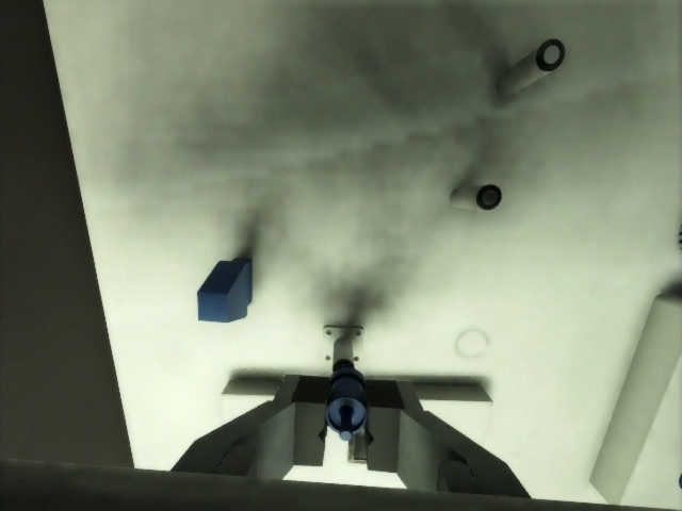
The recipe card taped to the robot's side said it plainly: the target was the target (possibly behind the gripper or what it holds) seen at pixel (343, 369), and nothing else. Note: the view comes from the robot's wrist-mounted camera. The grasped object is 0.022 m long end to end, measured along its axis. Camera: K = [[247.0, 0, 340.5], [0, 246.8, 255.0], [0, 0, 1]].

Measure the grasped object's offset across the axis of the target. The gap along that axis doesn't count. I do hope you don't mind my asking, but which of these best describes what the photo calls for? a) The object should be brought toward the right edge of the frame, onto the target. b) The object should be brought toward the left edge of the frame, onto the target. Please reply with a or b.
b
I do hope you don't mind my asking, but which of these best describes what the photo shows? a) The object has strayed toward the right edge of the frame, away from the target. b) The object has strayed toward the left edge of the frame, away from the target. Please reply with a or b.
a
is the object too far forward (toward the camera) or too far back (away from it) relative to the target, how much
too far back, 5.1 mm
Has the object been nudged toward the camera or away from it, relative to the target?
Away from it
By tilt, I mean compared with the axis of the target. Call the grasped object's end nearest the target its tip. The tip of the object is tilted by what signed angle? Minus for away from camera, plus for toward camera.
-7°
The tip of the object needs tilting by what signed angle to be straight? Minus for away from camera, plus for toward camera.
+7°
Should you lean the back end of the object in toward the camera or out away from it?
away
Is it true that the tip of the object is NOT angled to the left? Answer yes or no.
yes
